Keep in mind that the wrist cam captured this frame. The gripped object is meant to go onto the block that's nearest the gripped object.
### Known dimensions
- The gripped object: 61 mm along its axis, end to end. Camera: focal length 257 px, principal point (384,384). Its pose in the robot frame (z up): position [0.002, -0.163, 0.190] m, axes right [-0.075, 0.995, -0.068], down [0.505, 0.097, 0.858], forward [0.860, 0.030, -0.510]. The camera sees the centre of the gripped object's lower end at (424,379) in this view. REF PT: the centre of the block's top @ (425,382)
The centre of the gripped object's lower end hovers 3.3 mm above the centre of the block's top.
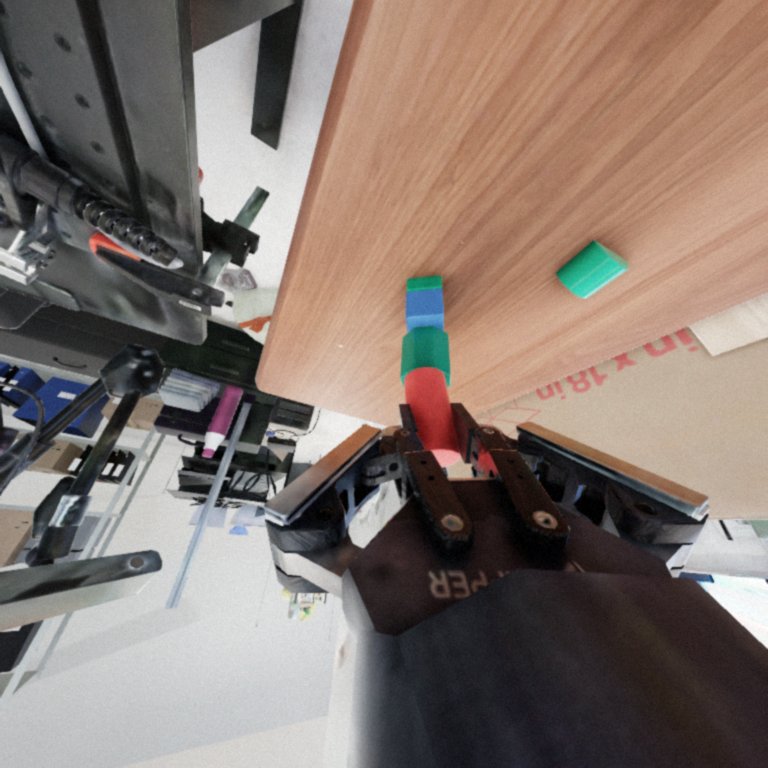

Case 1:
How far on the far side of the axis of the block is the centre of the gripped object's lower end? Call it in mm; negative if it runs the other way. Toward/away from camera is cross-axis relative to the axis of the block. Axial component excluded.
-8
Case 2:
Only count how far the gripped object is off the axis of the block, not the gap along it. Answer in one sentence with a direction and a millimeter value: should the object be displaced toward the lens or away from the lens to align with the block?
It should be displaced 8 mm away from the lens.
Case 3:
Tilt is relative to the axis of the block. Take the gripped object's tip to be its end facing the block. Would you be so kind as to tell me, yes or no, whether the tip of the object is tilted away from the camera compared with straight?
Yes
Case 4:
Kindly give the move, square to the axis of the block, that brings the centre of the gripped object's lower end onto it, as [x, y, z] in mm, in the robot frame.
[8.0, 2.8, 0.0]
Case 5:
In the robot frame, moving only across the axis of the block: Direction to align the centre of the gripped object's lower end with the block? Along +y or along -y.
+y
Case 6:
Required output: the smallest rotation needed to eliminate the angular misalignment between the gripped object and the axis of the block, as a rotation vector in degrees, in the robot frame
[4, 7, 0]
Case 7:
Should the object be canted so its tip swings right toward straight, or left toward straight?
Right
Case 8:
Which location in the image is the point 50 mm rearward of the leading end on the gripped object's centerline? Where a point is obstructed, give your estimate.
(432,443)
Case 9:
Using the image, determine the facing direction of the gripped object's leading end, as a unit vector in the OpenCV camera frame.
[-0.01, -0.79, 0.61]
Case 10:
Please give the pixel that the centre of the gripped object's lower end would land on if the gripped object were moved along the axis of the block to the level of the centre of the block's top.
(424,376)
